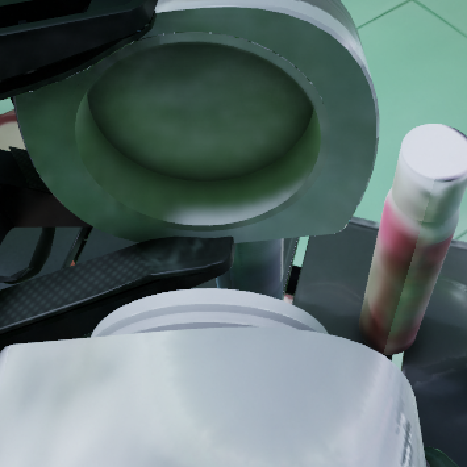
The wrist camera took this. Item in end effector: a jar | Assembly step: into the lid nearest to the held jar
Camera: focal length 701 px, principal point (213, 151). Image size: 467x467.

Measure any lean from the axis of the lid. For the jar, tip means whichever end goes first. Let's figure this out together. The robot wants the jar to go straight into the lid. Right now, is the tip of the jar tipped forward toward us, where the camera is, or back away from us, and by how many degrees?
Forward toward us, 3 degrees.
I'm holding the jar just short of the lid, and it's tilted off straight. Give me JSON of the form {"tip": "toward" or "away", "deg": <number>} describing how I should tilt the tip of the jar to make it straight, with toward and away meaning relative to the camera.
{"tip": "away", "deg": 3}
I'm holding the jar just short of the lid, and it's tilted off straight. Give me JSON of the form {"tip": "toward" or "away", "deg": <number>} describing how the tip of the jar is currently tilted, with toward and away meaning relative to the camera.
{"tip": "toward", "deg": 3}
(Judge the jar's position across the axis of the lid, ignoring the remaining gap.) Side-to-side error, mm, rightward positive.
3.6 mm
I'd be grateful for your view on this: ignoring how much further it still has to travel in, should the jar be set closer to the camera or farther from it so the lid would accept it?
closer
